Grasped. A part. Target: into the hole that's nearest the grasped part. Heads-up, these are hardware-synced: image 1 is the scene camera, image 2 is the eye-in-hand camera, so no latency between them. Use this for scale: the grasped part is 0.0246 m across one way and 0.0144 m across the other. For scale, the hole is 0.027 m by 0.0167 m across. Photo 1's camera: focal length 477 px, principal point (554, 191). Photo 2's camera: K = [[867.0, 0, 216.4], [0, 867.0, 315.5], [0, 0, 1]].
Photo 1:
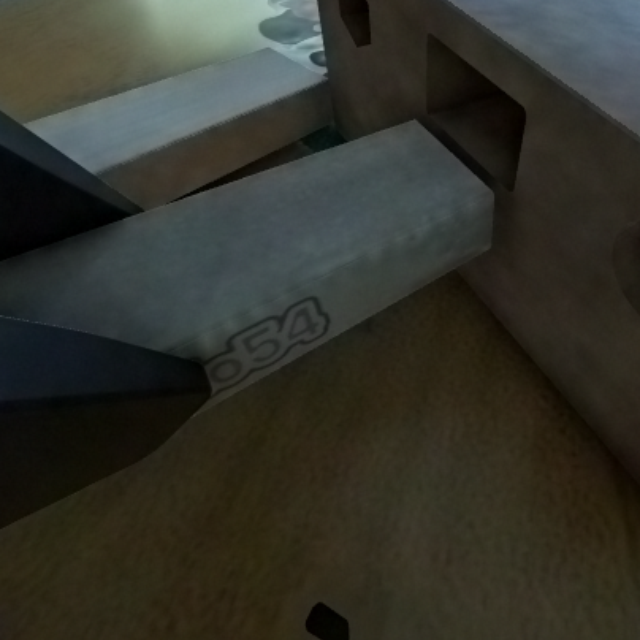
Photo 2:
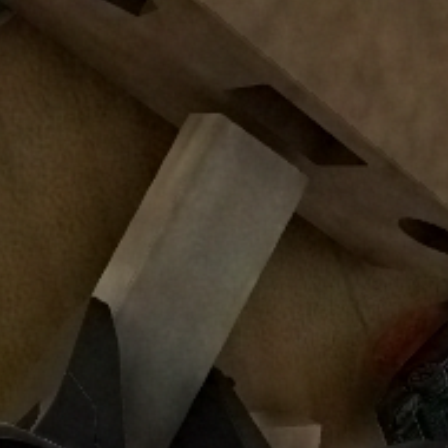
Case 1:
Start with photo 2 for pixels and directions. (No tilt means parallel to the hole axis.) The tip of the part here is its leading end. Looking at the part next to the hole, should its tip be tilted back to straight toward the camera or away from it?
Its tip should be tilted back away from the camera.
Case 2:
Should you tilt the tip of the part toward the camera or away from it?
away
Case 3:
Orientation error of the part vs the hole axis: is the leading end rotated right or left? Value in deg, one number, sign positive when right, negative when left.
1
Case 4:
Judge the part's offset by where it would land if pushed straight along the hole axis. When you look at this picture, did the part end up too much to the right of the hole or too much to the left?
left
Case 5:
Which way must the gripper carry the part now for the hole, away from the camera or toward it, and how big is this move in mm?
Toward the camera, 12.6 mm.
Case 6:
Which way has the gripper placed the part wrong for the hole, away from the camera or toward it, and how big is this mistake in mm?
Away from the camera, 12.6 mm.
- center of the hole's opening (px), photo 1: (469, 111)
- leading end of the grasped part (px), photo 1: (452, 182)
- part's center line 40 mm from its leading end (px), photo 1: (201, 295)
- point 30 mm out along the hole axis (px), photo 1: (277, 168)
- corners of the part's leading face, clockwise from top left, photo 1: (414, 116), (495, 192), (491, 250), (418, 175)
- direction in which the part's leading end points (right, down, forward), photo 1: [0.73, -0.39, 0.56]
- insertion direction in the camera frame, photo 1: [0.73, -0.35, 0.59]
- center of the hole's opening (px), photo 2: (294, 128)
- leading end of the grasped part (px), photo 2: (250, 146)
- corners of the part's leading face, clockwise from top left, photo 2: (187, 113), (220, 112), (313, 179), (275, 175)
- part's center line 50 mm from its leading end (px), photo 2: (132, 367)
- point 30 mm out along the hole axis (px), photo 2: (222, 269)
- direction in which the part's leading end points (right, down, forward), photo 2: [0.47, -0.88, 0.05]
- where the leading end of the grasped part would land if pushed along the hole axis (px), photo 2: (257, 132)
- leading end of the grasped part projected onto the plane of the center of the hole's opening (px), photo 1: (466, 177)
